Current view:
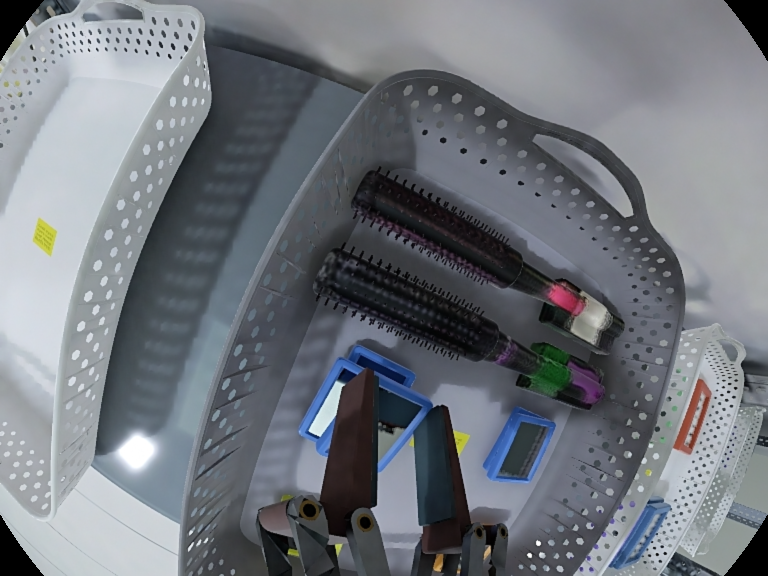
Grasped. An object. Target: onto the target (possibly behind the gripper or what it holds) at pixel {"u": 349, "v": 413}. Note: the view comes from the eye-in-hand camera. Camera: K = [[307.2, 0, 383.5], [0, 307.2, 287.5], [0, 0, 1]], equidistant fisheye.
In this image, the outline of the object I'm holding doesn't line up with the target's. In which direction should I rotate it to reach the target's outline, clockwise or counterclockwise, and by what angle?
Counterclockwise, 2°.

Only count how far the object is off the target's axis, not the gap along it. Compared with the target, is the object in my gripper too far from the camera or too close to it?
It's too far from the camera.

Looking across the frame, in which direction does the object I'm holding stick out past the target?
To the right.

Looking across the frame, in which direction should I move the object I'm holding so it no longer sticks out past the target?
To the left.

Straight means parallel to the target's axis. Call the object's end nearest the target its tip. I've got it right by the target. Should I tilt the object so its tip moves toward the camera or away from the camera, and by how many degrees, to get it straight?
Tip away from the camera, 15°

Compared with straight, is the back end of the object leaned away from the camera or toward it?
Away from the camera
